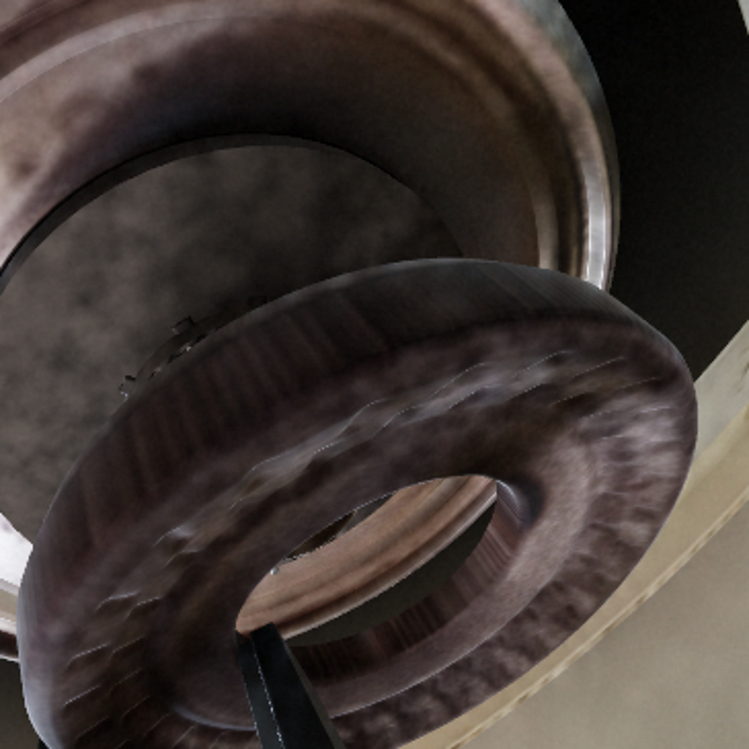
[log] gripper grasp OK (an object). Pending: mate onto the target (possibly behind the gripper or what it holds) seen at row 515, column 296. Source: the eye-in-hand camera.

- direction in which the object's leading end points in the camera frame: [-0.39, -0.63, 0.67]
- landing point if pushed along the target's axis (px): (347, 524)
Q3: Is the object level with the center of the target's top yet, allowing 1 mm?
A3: no
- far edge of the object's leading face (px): (416, 659)
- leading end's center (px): (368, 559)
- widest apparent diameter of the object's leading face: 646 px
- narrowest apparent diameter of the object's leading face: 386 px
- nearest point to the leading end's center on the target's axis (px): (315, 553)
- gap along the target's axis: 0.88 cm
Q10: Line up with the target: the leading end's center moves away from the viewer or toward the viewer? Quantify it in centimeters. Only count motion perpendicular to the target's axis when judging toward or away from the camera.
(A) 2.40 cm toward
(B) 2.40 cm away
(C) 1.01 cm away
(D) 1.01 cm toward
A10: D
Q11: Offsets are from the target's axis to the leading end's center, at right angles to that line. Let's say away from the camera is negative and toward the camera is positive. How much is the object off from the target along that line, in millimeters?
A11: -10.1 mm
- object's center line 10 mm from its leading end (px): (393, 602)
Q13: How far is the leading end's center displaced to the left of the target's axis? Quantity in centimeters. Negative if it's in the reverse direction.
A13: -0.74
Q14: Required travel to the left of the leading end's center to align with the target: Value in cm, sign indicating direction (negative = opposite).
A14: 0.74
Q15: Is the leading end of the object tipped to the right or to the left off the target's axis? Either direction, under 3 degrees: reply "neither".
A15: neither
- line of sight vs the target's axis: 53 degrees
